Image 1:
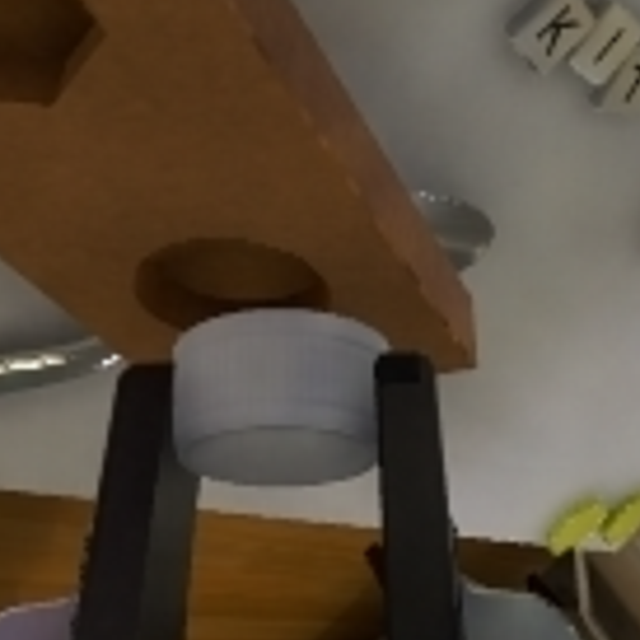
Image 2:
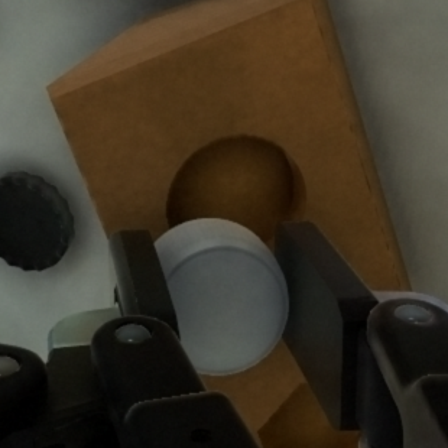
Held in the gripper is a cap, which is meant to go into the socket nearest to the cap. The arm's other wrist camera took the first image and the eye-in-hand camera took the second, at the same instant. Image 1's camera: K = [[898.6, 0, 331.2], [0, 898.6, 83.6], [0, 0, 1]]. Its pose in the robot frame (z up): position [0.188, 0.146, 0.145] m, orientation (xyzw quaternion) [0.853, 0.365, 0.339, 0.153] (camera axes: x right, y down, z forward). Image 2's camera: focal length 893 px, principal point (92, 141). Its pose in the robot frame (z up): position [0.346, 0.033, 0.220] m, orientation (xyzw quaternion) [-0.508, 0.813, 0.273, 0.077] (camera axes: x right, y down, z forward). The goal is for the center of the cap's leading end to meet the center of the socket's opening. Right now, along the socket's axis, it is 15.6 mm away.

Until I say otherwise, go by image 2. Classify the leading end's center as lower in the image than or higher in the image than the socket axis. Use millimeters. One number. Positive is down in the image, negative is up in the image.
11.5
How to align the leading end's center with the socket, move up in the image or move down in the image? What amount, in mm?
11.5 mm up
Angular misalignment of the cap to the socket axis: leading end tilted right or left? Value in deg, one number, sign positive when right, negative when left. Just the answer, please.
3
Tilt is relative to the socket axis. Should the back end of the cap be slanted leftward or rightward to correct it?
It should be slanted rightward.
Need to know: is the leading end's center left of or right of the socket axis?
Left
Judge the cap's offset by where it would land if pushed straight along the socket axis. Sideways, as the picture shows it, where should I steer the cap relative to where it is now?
Further right
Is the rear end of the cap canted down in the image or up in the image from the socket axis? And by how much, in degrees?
5° up
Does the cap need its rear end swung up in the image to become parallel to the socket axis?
No
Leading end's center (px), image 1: (282, 355)
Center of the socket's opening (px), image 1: (231, 294)
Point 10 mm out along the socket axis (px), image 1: (223, 355)
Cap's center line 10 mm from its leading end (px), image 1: (281, 433)
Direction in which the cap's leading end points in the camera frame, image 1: [-0.01, -0.78, 0.63]
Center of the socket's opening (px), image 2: (237, 204)
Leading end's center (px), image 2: (207, 287)
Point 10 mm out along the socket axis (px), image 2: (251, 220)
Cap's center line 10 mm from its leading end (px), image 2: (217, 305)
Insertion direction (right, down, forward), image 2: [-0.12, -0.25, 0.96]
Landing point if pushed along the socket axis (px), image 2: (188, 258)
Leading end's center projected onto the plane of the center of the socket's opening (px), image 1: (291, 253)
